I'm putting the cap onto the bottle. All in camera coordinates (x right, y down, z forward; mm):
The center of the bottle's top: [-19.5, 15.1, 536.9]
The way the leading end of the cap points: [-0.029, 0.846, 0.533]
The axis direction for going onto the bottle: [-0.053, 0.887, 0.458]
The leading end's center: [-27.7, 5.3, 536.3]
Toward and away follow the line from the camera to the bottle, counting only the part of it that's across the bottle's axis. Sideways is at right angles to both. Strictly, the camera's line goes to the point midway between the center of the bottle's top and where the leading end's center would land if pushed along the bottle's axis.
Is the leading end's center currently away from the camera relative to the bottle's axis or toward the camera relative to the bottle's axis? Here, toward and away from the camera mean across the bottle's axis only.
away
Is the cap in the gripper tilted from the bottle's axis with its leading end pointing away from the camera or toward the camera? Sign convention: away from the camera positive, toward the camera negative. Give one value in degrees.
5
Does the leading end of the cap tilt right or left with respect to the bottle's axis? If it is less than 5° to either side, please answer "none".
none
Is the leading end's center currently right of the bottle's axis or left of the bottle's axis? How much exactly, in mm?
left, 8.6 mm
